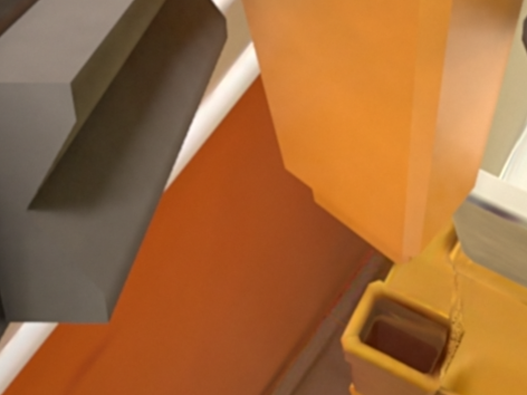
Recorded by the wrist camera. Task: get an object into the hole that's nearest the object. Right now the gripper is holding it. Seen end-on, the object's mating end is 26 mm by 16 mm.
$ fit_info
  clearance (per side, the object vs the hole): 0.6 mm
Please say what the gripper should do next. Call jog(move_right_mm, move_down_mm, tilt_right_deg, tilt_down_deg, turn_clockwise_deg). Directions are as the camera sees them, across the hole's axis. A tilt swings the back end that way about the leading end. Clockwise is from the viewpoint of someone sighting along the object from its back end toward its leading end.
jog(10.2, 9.4, 1, 3, -12)
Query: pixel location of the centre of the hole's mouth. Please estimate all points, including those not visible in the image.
(403, 335)
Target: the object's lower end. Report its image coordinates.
(378, 204)
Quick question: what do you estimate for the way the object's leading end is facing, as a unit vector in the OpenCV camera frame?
[0.01, 0.39, 0.92]
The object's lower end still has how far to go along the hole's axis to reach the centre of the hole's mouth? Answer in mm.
Unclear when looking along the axis: roughly 94 to 126 mm. A side view would settle it.
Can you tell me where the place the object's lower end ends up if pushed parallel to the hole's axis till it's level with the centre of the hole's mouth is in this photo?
(372, 307)
